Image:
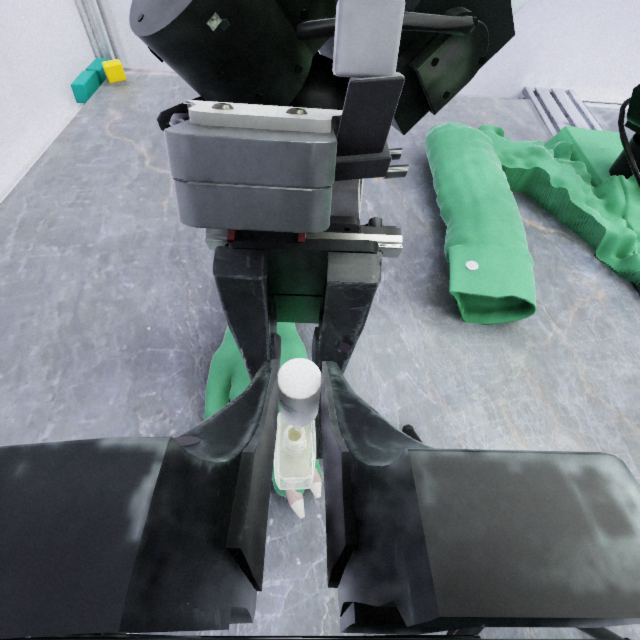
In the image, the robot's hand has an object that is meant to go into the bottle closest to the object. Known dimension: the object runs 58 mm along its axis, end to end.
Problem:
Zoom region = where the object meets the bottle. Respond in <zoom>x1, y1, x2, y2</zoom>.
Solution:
<zoom>240, 370, 340, 470</zoom>
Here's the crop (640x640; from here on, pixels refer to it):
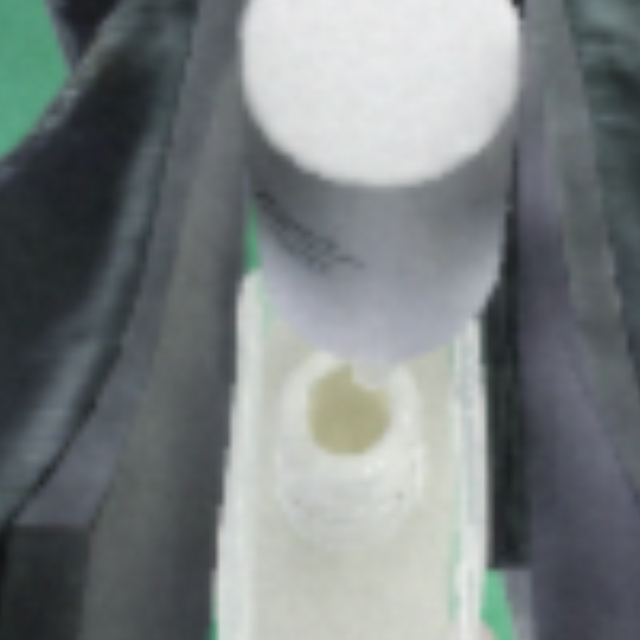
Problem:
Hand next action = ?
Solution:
Swing the object's top 4 degrees away from the camera, pivoting on its bottom. Move the object 2.3 mm left. Then guide it straight in.
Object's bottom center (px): (379, 370)
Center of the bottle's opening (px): (348, 409)
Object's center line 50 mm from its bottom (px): (380, 105)
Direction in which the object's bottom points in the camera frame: [-0.05, 0.53, 0.85]
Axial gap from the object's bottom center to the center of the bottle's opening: 7.9 mm
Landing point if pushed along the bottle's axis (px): (379, 408)
